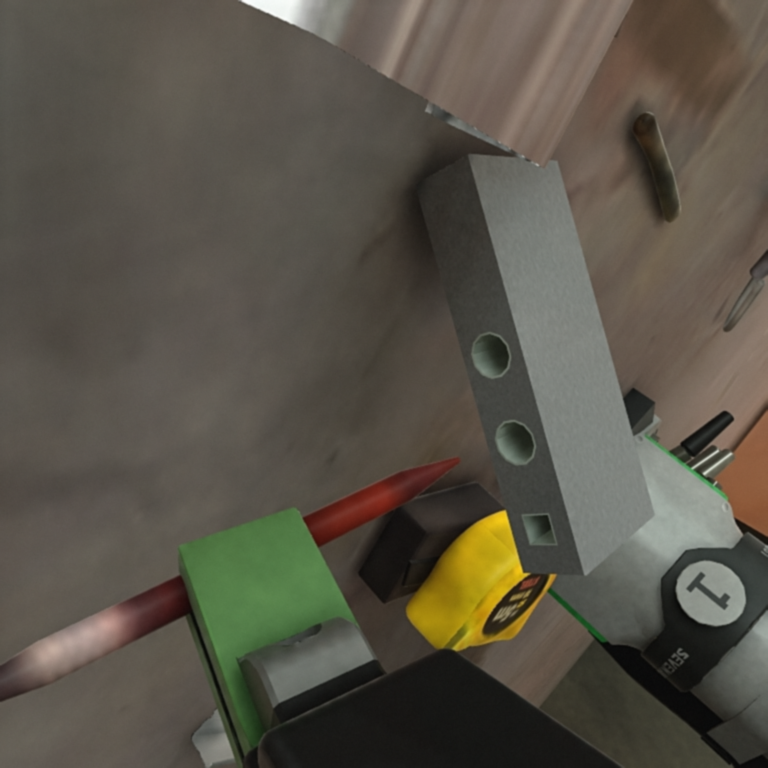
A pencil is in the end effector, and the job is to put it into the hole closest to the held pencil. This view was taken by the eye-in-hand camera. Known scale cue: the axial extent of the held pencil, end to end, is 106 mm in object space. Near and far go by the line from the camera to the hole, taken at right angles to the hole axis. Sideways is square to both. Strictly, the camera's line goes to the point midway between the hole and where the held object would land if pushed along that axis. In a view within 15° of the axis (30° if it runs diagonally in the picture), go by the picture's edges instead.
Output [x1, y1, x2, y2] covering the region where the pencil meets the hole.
[330, 300, 580, 550]
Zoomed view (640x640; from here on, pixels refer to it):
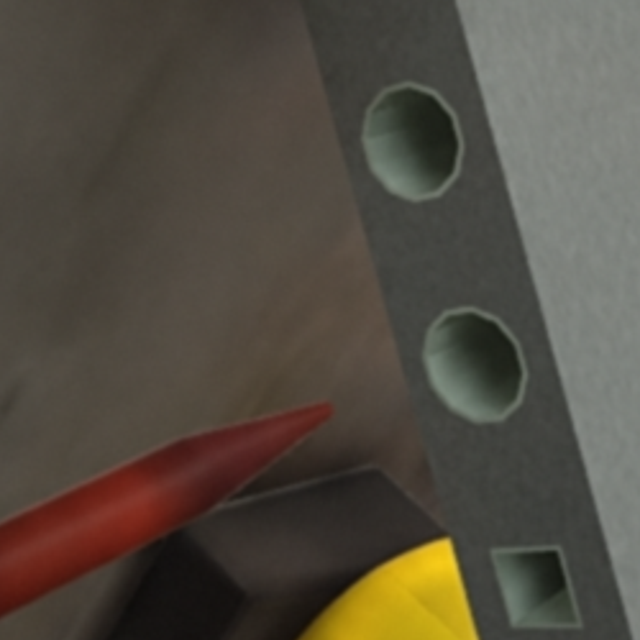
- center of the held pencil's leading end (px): (332, 407)
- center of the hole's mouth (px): (473, 365)
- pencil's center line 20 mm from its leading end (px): (169, 486)
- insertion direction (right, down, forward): [0.69, -0.20, 0.70]
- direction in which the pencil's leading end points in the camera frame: [0.78, -0.29, 0.55]
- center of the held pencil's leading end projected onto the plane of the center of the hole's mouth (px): (446, 353)
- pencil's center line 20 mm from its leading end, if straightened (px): (192, 472)
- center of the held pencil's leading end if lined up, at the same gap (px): (360, 420)
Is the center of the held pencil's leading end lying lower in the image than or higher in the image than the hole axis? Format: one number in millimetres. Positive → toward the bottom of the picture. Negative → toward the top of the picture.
-2.3
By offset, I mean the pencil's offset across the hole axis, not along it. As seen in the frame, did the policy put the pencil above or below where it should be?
Above
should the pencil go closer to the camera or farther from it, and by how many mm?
closer to the camera, 2.4 mm
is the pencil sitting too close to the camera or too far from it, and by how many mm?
too far from the camera, 2.4 mm
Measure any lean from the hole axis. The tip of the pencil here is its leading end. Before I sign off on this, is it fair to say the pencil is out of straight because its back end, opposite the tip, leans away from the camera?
Yes
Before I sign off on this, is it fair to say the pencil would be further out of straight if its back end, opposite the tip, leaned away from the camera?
Yes
